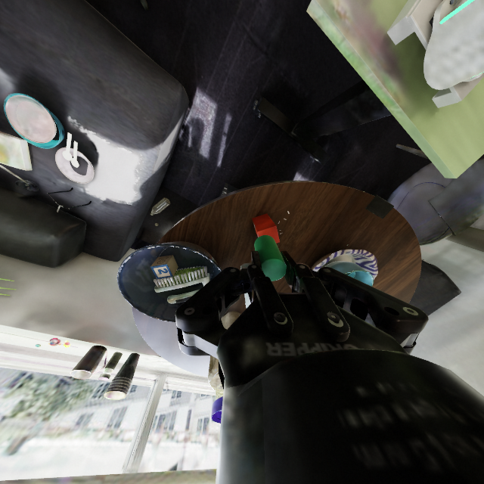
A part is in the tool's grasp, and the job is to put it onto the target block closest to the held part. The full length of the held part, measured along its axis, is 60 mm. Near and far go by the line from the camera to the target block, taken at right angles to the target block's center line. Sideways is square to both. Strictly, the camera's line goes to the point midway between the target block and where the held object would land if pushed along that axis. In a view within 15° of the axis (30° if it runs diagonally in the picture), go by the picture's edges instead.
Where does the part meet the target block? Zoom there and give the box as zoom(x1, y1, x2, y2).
zoom(200, 190, 300, 290)
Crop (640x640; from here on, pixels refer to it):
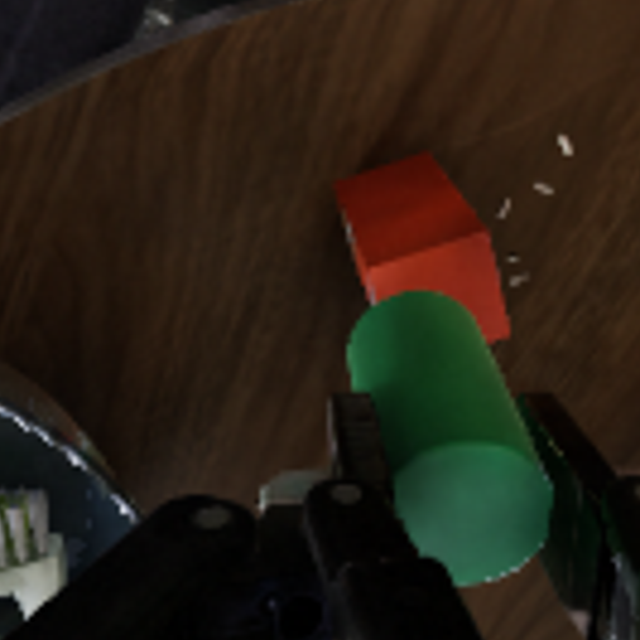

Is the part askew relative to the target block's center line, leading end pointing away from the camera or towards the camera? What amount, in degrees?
3.1° away

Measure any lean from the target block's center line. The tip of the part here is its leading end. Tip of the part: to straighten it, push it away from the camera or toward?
Toward

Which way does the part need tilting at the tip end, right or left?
Left

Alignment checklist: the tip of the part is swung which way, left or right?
right
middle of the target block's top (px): [441, 303]
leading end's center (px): [414, 348]
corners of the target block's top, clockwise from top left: [366, 268], [489, 229], [512, 336], [396, 372]
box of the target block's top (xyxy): [366, 229, 512, 372]
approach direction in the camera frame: [-0.07, -0.47, 0.88]
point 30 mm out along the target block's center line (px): [475, 368]
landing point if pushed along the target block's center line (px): [398, 313]
